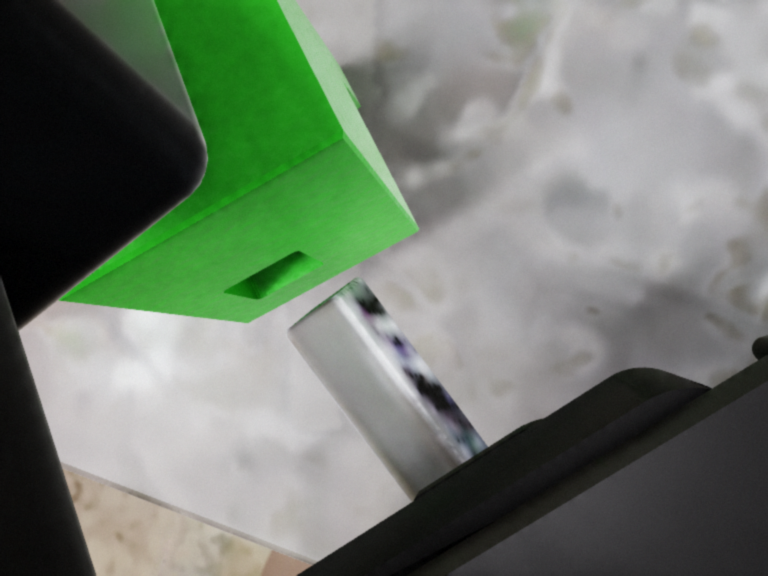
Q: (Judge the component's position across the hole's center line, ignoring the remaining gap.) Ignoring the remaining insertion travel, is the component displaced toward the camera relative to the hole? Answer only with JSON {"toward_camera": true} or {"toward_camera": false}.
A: {"toward_camera": false}

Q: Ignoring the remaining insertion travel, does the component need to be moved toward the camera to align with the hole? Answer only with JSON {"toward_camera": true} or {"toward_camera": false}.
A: {"toward_camera": true}

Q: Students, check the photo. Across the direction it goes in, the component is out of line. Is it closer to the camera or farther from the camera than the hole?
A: Farther

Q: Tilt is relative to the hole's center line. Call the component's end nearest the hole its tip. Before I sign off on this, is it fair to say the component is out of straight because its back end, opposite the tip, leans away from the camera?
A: Yes

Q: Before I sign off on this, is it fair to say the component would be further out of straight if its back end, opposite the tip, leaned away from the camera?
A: Yes

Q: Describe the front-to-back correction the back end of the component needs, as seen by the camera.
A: Leaning toward the camera

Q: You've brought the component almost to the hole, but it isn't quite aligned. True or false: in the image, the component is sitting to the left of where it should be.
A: False

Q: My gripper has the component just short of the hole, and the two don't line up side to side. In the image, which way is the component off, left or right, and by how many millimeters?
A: Right, 6 mm

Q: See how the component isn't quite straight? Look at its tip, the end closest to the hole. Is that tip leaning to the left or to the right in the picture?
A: Left
